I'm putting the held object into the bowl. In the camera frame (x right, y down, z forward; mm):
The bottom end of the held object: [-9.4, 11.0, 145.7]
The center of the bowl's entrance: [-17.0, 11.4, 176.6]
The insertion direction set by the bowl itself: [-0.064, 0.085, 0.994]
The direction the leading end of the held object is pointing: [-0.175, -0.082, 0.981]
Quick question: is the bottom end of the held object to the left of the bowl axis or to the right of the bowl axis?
right
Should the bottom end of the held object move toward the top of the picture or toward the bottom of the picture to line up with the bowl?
up
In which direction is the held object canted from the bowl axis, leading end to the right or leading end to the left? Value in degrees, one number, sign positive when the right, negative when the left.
-6
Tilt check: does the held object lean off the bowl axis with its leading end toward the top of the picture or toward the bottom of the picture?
up
